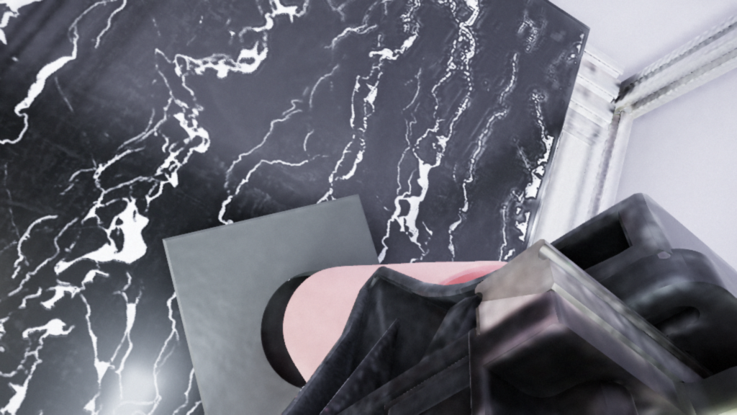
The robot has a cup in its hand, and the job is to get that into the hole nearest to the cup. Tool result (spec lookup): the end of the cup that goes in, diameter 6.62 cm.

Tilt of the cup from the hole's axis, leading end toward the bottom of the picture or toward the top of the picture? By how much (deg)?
up, 13°

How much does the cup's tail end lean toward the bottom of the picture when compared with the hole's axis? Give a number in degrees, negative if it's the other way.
13

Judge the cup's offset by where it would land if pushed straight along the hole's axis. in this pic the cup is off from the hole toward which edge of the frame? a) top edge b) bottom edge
a

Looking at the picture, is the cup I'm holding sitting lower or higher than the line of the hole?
higher

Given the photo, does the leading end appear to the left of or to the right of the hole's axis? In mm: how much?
right, 4.3 mm

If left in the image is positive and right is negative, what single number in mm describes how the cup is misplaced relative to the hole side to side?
-4.3 mm

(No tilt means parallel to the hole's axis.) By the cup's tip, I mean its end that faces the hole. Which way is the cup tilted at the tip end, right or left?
Left

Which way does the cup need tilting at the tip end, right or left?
Right
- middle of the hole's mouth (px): x=320, y=328
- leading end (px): x=336, y=322
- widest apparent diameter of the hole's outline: 121 px
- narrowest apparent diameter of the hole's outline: 114 px
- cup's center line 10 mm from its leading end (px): x=343, y=325
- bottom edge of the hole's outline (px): x=318, y=390

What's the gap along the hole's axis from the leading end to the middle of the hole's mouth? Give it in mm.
Unclear when looking along the axis: probably 0 to 23 mm. A side view would help.
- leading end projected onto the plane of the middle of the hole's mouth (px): x=327, y=323
